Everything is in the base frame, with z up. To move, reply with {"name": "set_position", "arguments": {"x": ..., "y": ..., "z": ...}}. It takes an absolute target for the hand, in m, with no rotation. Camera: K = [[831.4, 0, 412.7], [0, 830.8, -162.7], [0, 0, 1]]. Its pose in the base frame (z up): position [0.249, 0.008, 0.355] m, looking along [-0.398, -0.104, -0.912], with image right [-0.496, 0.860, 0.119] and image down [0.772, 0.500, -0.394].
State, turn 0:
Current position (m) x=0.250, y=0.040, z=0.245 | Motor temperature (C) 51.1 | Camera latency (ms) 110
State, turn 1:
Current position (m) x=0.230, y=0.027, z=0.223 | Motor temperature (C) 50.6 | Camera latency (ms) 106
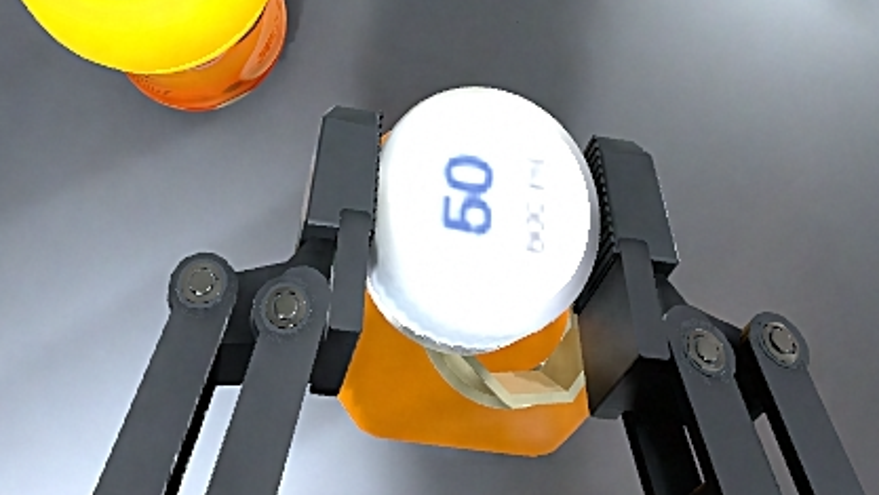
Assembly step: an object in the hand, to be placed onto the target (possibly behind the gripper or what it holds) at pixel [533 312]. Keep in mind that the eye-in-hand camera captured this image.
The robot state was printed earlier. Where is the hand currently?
x=0.230, y=0.027, z=0.223
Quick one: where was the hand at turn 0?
x=0.250, y=0.040, z=0.245
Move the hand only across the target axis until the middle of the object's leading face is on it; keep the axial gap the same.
{"name": "set_position", "arguments": {"x": 0.234, "y": 0.045, "z": 0.223}}
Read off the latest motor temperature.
50.6 C
